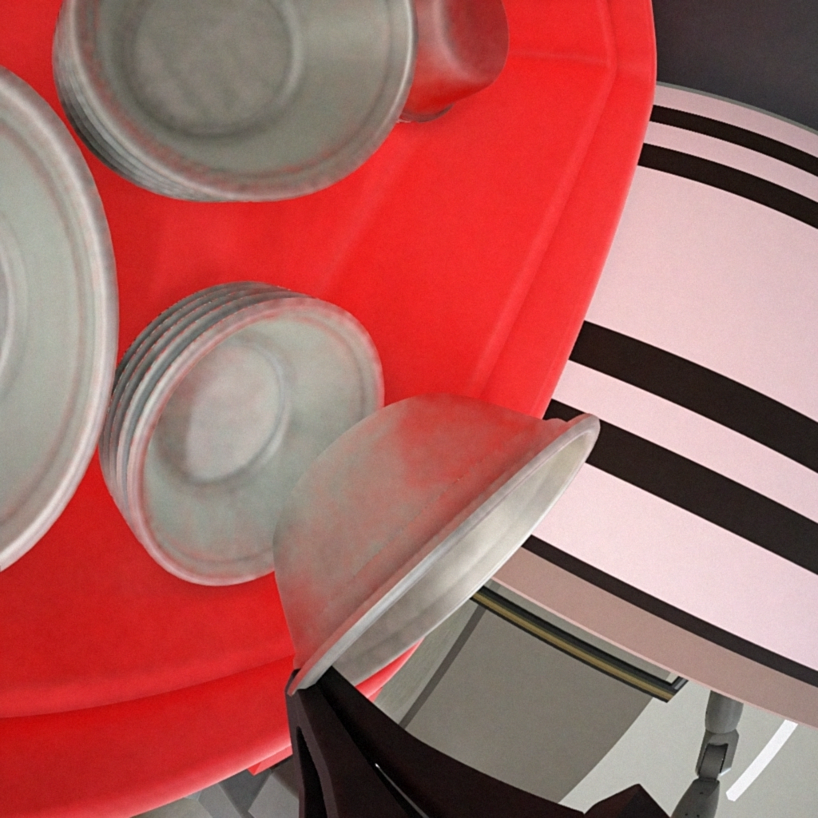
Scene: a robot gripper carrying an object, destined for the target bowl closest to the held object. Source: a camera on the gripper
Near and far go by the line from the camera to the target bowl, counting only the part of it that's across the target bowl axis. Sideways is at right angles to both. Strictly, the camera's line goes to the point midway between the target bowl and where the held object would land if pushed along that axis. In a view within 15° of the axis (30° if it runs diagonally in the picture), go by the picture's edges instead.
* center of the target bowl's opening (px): x=282, y=459
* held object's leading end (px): x=370, y=483
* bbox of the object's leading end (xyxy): [277, 394, 448, 555]
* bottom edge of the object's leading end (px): x=295, y=554
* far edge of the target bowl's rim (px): x=345, y=499
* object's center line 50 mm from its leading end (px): x=455, y=572
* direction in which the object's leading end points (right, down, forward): [-0.65, -0.59, 0.48]
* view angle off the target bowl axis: 49 degrees
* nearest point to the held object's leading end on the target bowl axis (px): x=349, y=509
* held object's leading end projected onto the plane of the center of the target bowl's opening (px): x=301, y=437

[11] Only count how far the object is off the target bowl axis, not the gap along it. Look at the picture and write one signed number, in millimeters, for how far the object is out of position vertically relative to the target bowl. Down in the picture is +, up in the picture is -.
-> -13.4 mm

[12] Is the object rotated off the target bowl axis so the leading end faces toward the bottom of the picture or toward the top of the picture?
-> up

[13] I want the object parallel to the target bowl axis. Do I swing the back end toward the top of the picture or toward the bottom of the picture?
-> up

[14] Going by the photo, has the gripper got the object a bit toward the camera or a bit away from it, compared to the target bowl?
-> A bit away from the camera, 2.5 mm.

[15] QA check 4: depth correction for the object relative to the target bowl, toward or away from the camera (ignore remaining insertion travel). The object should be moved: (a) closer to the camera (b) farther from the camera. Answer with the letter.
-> a
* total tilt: 14 degrees
